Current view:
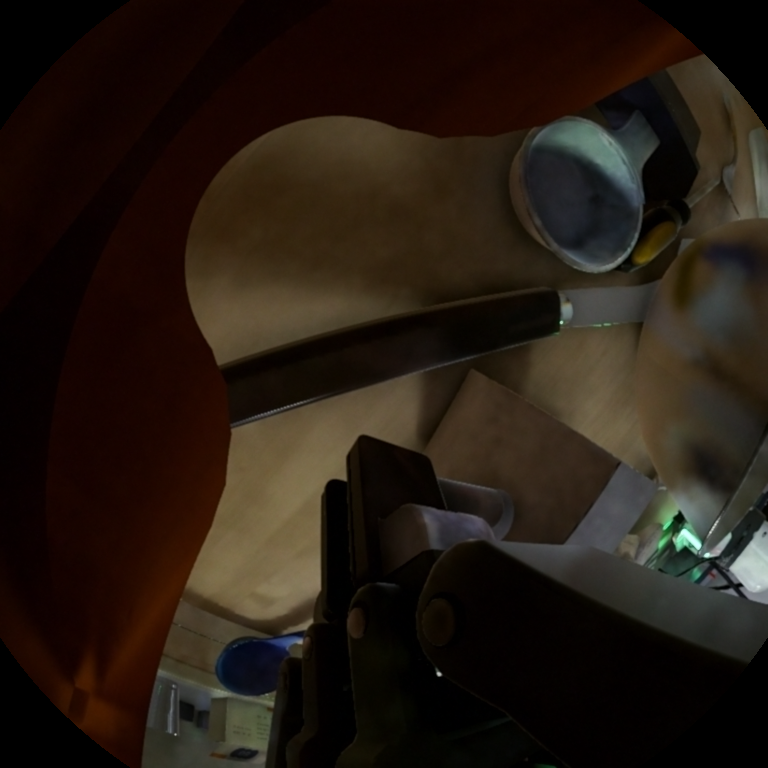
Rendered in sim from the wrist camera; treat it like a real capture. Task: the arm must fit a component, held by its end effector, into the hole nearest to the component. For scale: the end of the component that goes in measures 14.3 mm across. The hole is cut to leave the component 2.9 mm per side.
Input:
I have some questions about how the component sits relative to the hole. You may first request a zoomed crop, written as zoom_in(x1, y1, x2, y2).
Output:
zoom_in(440, 440, 570, 570)
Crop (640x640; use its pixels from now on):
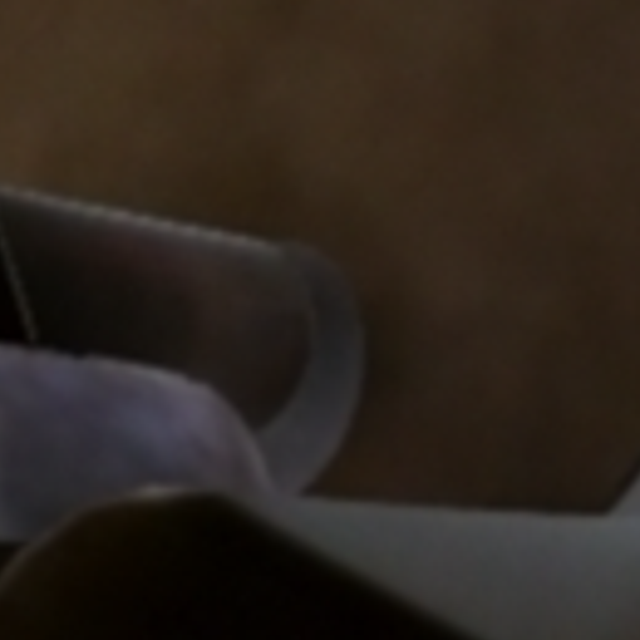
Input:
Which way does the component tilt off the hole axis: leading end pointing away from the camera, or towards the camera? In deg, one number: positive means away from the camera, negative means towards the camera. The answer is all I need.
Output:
5.7
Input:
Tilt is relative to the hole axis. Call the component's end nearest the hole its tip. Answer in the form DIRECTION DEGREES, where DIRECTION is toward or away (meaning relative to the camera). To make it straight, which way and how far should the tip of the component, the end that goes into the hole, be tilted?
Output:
toward 5.7
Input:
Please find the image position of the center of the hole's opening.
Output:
(255, 378)
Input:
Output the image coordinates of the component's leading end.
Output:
(239, 340)
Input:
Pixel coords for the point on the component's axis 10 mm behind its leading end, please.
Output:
(140, 327)
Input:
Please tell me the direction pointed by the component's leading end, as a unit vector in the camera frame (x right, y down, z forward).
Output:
[0.85, 0.33, 0.42]
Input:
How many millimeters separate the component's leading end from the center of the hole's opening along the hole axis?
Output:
2 mm
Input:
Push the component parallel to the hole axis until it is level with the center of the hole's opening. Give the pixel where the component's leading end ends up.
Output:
(263, 346)
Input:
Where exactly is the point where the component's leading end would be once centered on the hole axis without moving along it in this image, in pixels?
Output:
(231, 372)
